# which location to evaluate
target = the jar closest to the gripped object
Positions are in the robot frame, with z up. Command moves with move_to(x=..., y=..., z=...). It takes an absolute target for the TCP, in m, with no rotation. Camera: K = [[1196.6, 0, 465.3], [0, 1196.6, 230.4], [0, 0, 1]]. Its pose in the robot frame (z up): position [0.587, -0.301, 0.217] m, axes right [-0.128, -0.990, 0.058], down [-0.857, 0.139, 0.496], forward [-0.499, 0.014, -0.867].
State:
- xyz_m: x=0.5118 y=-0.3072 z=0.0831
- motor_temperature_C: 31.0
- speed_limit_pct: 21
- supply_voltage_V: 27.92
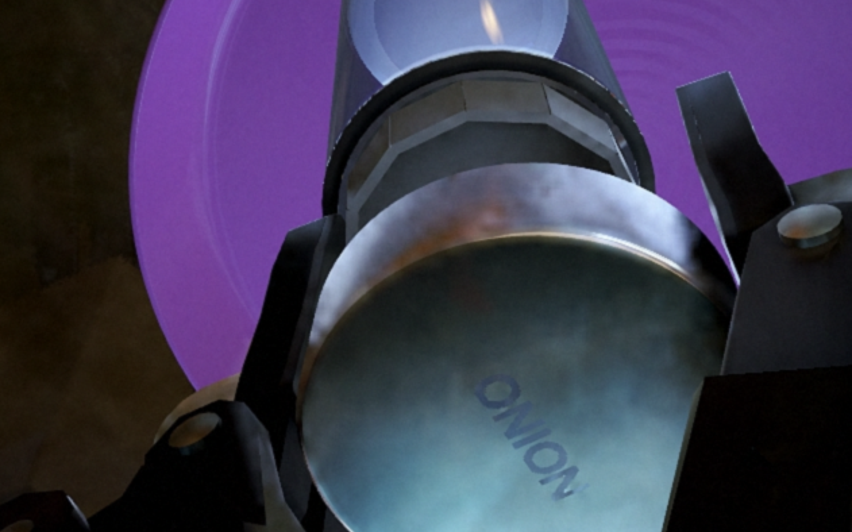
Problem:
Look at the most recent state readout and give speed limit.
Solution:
21%
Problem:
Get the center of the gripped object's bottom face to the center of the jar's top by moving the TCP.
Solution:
move_to(x=0.5084, y=-0.3057, z=0.0560)
